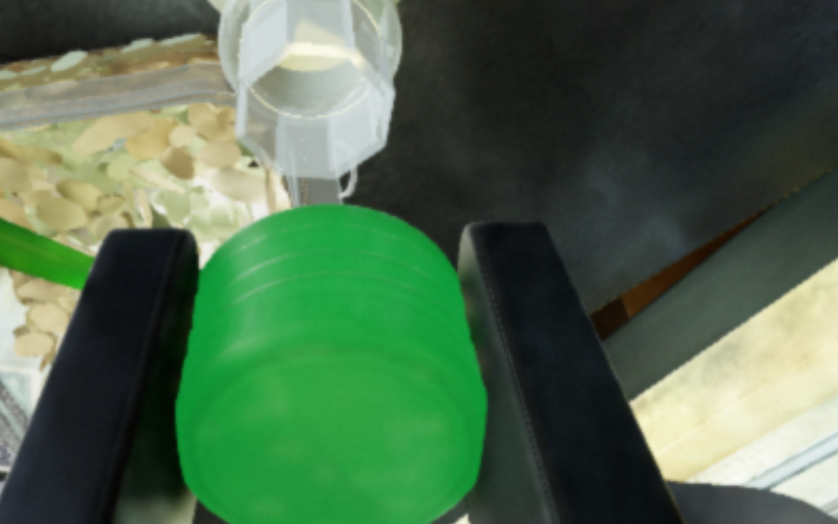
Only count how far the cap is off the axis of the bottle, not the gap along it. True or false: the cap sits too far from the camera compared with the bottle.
True

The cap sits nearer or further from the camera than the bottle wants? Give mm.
Further, 1.7 mm.

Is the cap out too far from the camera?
Yes

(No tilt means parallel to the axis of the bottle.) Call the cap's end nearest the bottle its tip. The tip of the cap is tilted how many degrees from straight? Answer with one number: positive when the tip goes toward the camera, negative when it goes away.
-9°

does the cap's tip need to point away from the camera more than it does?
no

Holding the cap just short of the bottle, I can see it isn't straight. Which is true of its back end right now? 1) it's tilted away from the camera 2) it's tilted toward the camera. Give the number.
2
